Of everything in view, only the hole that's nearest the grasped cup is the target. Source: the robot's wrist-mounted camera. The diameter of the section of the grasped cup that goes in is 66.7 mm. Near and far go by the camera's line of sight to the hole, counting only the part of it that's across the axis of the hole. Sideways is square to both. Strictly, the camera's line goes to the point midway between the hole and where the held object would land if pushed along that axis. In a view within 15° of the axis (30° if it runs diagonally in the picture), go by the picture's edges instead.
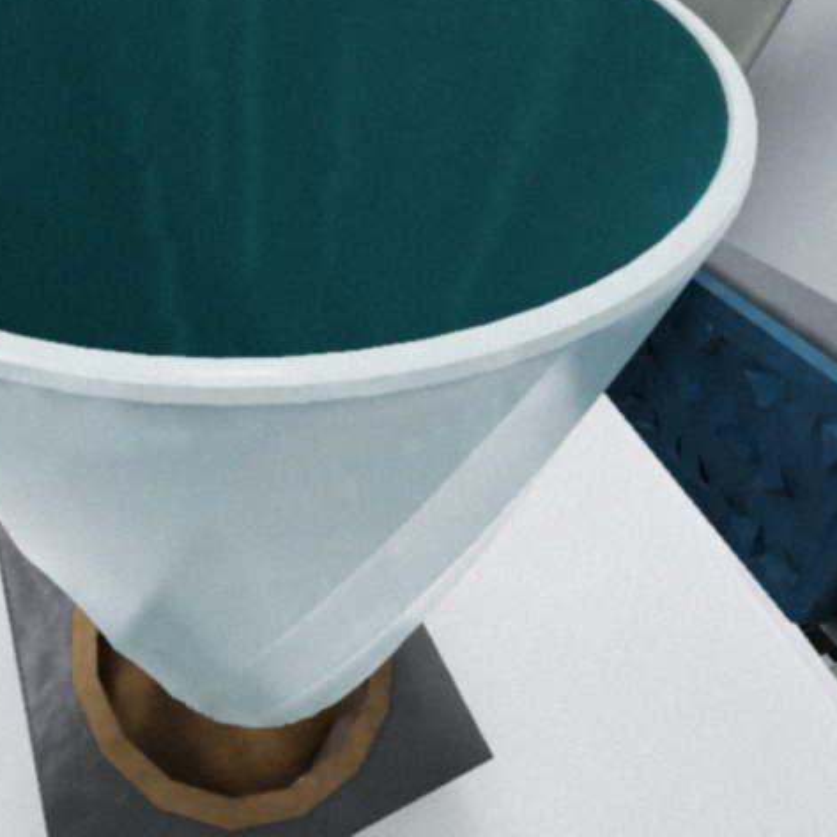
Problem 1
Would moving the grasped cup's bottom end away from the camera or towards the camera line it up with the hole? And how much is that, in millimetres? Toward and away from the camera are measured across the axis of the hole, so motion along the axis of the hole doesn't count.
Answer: Towards, 3.5 mm

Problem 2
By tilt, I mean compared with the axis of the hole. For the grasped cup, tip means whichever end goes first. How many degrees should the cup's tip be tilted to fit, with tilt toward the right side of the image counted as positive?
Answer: -12°

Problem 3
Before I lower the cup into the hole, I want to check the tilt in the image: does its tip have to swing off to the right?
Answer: No
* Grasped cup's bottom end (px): (258, 583)
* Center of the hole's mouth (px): (238, 627)
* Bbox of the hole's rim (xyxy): [96, 500, 371, 794]
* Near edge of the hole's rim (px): (157, 771)
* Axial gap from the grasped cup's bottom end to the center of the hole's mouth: 20.0 mm
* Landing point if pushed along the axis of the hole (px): (241, 613)
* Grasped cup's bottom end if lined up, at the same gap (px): (255, 598)
